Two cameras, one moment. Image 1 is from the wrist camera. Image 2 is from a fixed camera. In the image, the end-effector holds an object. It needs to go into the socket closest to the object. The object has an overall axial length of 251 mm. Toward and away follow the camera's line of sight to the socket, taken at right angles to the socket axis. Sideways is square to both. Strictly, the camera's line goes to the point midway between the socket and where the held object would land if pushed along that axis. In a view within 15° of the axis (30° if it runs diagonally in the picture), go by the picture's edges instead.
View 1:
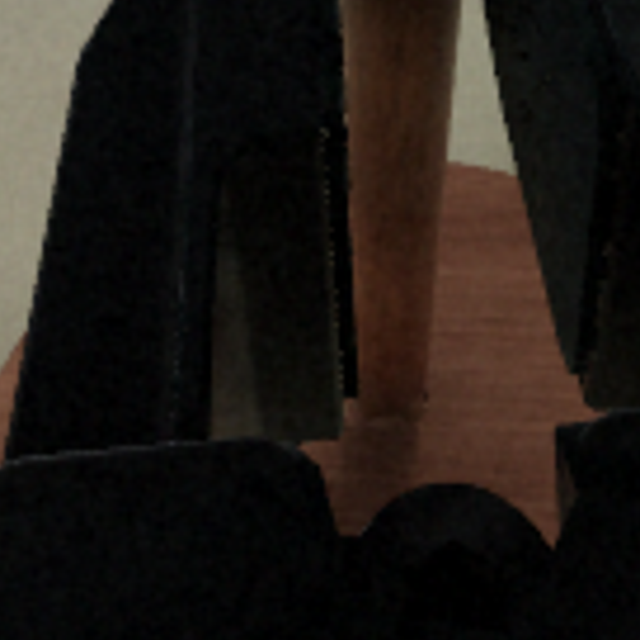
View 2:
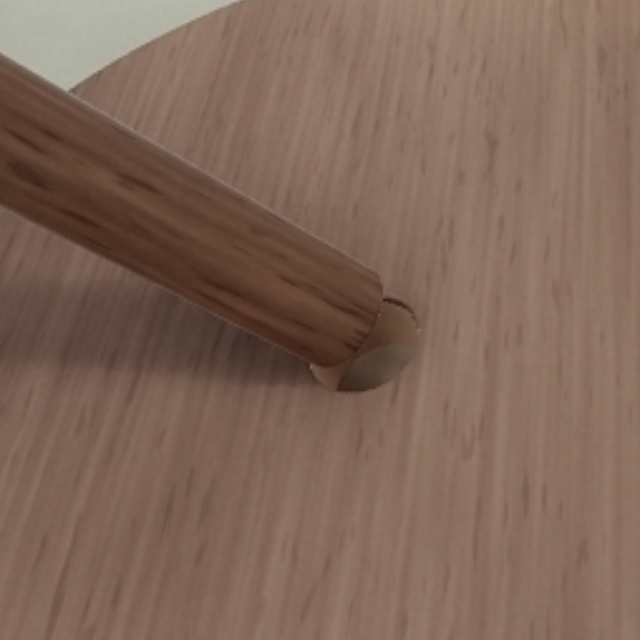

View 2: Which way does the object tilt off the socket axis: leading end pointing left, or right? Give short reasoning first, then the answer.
Leading end at x=349, y=319
30 mm back along its center line: x=102, y=186
If it were straight, that would be at x=249, y=124
The difference has a component of 165.6 px left
At about 11.2 px/mm, that's 165.6 / 11.2 = 14.8 mm
Its upper end leans asin(14.8 / 30) = 30° that way, so its leading end points right
Final answer: right
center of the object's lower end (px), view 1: x=393, y=371
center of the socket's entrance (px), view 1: x=389, y=397
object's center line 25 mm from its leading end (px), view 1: x=394, y=326
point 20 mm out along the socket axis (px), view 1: x=388, y=299
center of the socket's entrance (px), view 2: x=362, y=341
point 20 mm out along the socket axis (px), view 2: x=303, y=227
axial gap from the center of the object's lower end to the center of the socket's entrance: 5.2 mm
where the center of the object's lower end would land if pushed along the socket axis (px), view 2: x=363, y=346
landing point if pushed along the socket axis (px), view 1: x=393, y=396
